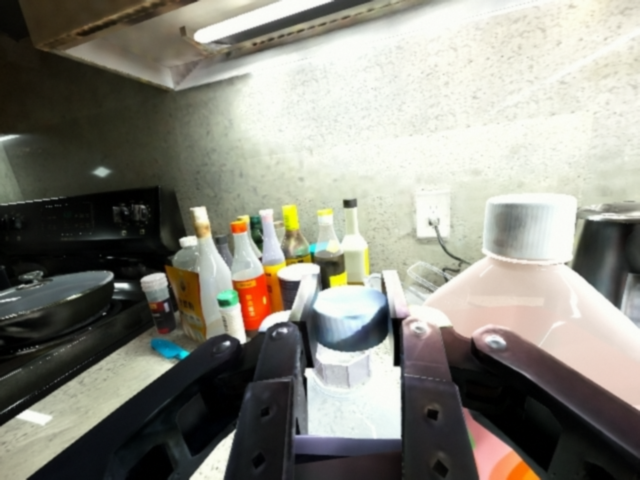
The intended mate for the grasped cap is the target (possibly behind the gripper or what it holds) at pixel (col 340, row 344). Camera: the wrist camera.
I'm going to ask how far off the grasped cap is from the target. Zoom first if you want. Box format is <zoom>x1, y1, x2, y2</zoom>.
<zoom>300, 260, 430, 390</zoom>
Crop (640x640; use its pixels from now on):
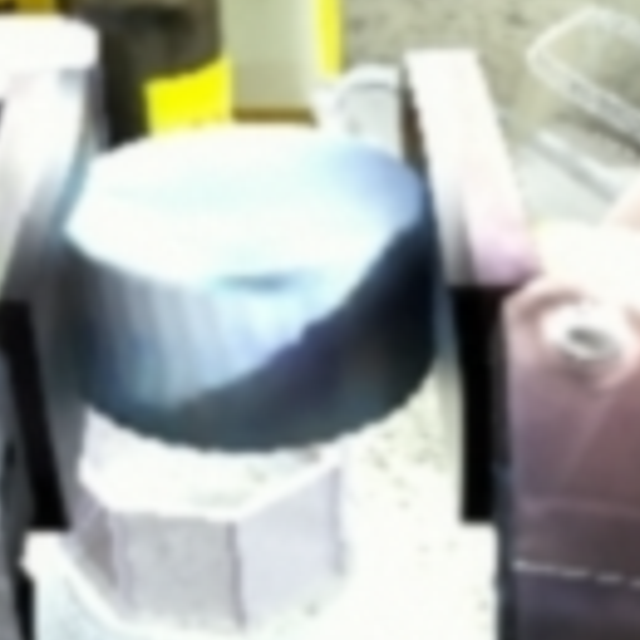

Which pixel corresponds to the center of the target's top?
[199, 415]

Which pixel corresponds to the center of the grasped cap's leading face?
[246, 341]

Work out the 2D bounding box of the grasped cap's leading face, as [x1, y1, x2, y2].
[63, 253, 437, 457]

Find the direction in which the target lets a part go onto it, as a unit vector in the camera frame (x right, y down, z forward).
[0.10, 0.96, 0.24]

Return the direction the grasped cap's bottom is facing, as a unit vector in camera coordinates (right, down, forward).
[0.09, 0.98, 0.19]

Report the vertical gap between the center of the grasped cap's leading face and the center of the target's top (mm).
6.9

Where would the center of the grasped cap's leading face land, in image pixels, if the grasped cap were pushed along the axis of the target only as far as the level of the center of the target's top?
[252, 409]

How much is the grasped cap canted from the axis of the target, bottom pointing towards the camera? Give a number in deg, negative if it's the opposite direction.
3

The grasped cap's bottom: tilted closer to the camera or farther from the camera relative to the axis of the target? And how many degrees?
3 degrees closer
